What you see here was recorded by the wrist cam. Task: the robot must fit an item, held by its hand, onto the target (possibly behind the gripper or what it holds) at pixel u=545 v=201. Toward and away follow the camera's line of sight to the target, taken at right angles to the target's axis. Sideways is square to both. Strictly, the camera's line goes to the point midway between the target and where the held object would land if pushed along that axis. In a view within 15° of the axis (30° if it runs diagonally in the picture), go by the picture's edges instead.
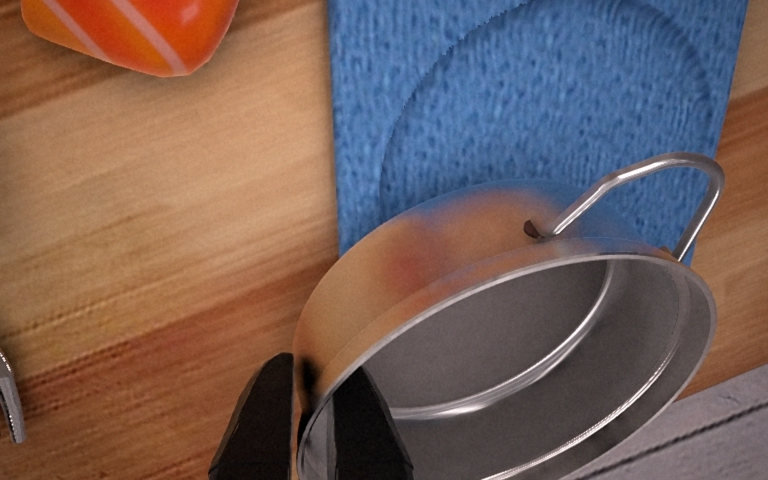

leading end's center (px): (463, 312)
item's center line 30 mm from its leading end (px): (511, 409)
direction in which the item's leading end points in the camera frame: [-0.28, -0.66, 0.69]
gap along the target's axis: 10.9 mm
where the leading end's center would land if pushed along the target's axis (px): (450, 288)
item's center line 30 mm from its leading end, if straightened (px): (509, 393)

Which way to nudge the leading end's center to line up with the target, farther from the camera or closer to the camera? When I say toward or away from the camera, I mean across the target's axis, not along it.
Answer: closer

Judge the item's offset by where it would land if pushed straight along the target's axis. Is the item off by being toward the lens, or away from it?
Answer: Away from the lens, 5.4 mm.

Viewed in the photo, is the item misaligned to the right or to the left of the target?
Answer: Left

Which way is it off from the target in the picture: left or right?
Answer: Left

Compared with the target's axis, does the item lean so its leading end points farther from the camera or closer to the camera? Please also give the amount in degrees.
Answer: closer, 11 degrees

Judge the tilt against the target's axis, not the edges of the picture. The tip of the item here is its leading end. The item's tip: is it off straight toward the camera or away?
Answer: Toward, by 11°.
